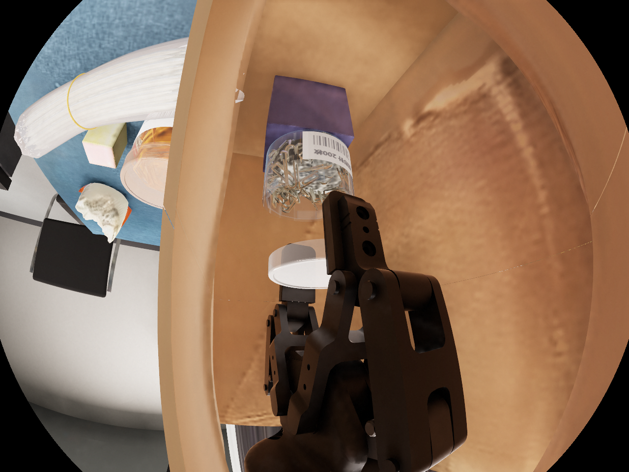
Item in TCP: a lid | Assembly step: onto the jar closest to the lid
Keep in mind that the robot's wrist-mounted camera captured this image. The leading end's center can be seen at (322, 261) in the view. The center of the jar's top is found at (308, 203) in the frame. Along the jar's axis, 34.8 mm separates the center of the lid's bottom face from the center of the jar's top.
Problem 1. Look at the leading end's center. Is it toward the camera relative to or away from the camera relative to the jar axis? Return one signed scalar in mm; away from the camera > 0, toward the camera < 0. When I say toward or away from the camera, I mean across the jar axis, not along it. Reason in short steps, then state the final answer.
Leading end at (322, 261), jar at (308, 203)
Gap along the axis ≈ 34.8 mm
Pushed straight on, it lands at (320, 202)
Its miss has a component of 0.3 px toward the camera
Scale that way ≈ 0.77 px/mm
Offset = 0.3 / 0.77 = 0.4 mm
So: -0.4

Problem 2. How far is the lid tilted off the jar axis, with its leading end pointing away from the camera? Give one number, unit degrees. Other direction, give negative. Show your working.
If it were straight, the lid would be seen about 78° from end-on
It's seen about 71° from end-on
Its tail end leans 78 - 71 = 7° toward the camera, so its leading end points away from the camera
So: +7

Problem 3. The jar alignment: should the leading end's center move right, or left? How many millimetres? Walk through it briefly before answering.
Leading end at (322, 261), jar at (308, 203)
Gap along the axis ≈ 34.8 mm
Pushed straight on, it lands at (320, 202)
Its miss has a component of 11.8 px right
Scale that way ≈ 1.71 px/mm
Offset = 11.8 / 1.71 = 6.9 mm
So: left, 6.9 mm
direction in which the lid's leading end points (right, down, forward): [-0.04, -0.90, 0.43]
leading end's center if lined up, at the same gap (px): (309, 261)
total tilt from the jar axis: 7 deg
